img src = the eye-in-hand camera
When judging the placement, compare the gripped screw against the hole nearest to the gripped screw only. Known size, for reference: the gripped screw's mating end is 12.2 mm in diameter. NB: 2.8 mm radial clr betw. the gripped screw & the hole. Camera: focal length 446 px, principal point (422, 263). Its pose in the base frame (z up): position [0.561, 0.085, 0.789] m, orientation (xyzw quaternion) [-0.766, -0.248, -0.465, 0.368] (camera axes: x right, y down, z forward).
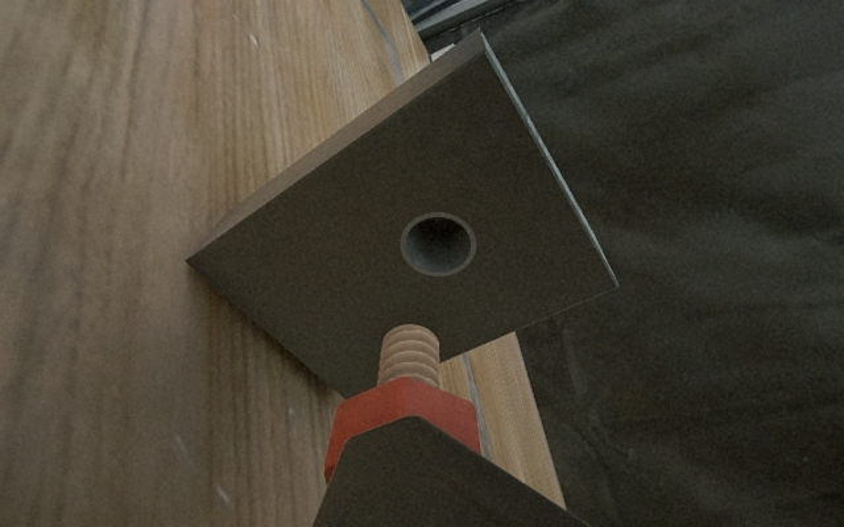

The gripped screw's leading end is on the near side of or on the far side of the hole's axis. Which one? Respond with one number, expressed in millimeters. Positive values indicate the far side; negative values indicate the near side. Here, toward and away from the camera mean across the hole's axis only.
+4.1
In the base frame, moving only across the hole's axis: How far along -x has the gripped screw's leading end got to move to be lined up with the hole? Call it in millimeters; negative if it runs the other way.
+1.2
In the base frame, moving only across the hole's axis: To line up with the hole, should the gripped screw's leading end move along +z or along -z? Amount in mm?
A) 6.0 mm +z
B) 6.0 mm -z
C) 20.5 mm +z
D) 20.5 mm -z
A
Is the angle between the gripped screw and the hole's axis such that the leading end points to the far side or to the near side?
Far side
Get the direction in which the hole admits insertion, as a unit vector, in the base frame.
[0.04, 1.00, 0.00]
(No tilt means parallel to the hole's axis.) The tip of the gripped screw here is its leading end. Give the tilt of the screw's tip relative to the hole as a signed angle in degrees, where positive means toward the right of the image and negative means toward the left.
-2.7°
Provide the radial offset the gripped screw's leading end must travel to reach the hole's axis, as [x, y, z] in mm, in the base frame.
[-1.2, 0.1, 6.0]
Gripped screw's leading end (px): (410, 343)
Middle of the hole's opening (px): (438, 245)
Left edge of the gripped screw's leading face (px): (382, 342)
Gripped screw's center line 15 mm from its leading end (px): (408, 398)
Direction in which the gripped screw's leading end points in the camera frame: [0.01, -0.53, 0.85]
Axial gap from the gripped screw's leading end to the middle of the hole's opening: 33.2 mm
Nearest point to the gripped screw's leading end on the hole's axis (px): (433, 331)
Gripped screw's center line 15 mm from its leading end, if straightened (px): (404, 401)
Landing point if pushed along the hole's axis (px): (420, 256)
